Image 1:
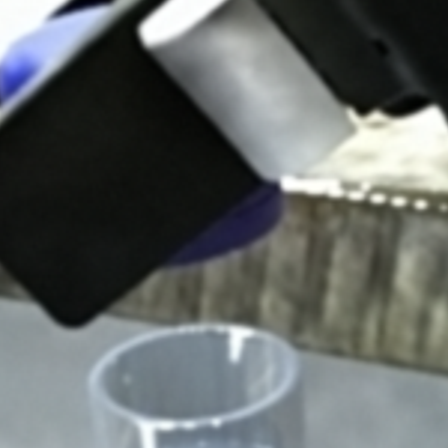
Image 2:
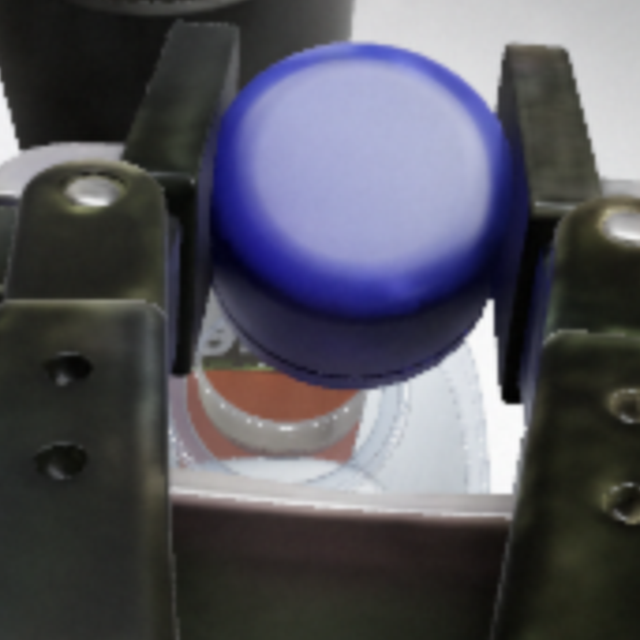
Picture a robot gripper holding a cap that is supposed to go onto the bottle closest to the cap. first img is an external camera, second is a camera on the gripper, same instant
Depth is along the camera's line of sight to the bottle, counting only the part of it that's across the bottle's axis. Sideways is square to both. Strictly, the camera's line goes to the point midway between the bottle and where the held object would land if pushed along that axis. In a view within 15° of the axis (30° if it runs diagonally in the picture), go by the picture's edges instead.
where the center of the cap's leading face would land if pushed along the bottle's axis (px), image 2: (343, 314)
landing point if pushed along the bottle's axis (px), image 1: (167, 350)
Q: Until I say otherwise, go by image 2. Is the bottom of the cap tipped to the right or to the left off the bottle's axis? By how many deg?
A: 1.3° right
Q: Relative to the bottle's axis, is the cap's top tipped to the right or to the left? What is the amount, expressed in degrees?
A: 1.3° left
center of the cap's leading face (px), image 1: (152, 215)
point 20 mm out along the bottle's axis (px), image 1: (178, 208)
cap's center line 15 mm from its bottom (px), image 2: (358, 195)
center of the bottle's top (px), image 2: (287, 335)
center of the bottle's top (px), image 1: (195, 373)
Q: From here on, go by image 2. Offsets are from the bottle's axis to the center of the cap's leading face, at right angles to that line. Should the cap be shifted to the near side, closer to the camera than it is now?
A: Yes
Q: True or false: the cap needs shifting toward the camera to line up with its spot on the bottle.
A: True
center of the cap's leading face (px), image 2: (352, 255)
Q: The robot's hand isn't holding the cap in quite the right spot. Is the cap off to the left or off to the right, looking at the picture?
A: It's off to the right.
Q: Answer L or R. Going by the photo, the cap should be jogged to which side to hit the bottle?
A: L
